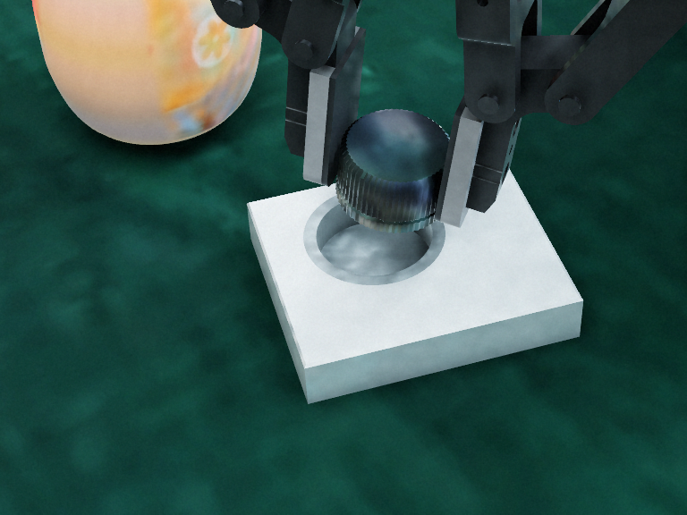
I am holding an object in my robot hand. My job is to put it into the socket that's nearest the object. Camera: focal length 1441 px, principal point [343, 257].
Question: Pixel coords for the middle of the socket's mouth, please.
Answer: [374, 234]

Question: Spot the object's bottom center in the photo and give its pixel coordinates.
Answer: [392, 191]

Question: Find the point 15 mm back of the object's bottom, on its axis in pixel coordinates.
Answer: [397, 150]

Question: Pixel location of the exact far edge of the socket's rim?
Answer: [373, 194]

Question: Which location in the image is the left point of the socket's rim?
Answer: [316, 236]

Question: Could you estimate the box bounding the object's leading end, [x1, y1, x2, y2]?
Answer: [335, 151, 449, 233]

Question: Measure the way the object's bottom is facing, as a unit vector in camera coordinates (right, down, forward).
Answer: [-0.06, 0.66, 0.75]

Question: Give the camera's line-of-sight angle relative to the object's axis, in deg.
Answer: 44°

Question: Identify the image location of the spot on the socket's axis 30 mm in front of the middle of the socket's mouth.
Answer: [370, 147]

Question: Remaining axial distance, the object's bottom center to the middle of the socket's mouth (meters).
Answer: 0.0098 m

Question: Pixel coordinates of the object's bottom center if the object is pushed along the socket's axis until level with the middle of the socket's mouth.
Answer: [393, 218]

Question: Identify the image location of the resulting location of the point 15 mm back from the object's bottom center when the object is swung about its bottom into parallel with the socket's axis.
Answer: [391, 147]

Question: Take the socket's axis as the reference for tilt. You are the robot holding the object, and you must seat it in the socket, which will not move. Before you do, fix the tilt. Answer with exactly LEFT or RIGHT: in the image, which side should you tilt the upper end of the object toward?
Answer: LEFT

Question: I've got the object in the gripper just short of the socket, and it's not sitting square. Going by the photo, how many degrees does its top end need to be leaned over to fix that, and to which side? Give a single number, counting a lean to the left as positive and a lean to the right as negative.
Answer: 6°

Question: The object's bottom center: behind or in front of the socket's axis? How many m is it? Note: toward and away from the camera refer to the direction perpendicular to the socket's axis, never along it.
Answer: behind, 0.0058 m

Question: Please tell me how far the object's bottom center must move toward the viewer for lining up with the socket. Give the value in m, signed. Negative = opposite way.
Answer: 0.0058

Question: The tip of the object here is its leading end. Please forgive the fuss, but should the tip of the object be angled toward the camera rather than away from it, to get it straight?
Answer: Yes

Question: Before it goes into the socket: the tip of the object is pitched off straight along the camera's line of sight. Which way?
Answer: Away from the lens

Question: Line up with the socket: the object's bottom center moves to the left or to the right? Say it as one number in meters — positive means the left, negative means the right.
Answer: 0.0052

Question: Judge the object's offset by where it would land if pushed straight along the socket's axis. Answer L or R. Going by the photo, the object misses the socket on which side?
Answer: R

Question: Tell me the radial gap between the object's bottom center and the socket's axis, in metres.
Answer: 0.0078 m
